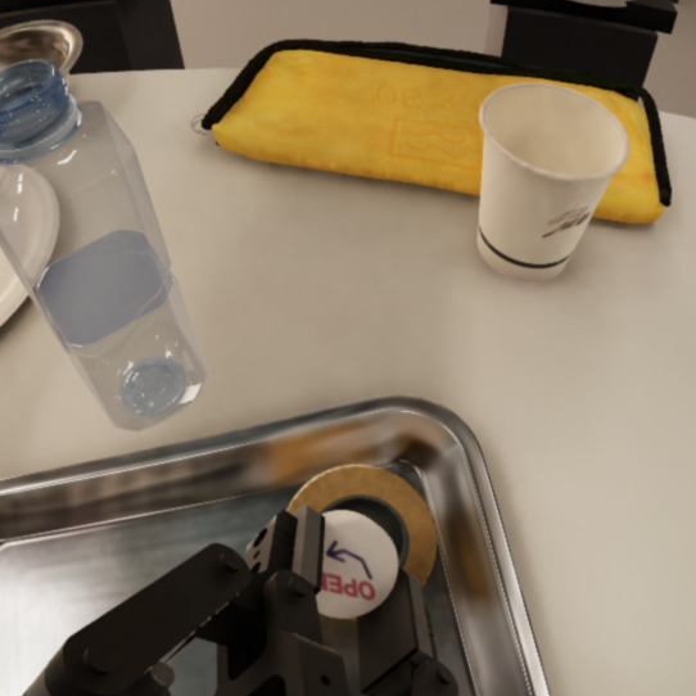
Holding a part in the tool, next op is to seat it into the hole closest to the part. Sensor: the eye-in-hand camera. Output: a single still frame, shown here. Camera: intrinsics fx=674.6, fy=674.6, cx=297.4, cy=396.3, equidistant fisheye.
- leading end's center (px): (337, 559)
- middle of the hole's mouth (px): (358, 544)
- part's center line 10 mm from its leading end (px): (346, 569)
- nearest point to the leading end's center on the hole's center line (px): (366, 562)
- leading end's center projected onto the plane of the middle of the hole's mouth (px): (334, 542)

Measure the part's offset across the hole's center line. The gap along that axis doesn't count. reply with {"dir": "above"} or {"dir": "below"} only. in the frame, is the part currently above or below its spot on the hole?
{"dir": "above"}

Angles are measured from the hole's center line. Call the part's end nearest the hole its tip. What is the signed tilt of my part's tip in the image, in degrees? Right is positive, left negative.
-13°

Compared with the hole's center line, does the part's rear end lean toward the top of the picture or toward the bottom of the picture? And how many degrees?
down, 6°

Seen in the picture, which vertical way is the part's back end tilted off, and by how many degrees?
Down, 6°
